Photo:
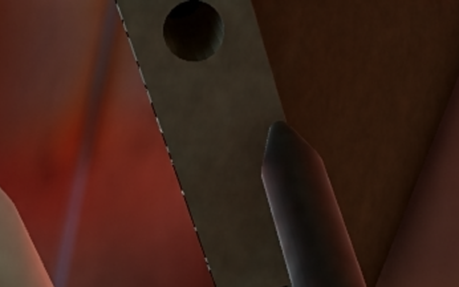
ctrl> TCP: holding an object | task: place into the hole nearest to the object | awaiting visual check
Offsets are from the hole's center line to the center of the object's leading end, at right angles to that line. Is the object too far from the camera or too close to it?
Too far from the camera, by 3.5 mm.

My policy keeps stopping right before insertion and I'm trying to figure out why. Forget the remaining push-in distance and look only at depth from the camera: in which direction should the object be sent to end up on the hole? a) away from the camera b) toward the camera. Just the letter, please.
b

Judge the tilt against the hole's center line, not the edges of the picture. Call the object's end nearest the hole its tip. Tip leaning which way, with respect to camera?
Toward the camera.

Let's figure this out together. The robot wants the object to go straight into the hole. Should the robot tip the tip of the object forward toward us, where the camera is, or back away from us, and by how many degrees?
Back away from us, 4 degrees.

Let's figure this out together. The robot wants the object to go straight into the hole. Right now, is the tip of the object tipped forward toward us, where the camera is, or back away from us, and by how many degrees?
Forward toward us, 4 degrees.

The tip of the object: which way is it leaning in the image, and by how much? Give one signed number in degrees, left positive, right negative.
-5°

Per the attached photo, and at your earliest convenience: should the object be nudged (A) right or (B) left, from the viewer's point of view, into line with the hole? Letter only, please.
B

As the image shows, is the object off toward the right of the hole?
Yes

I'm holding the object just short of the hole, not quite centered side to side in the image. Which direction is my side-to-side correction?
Leftward.
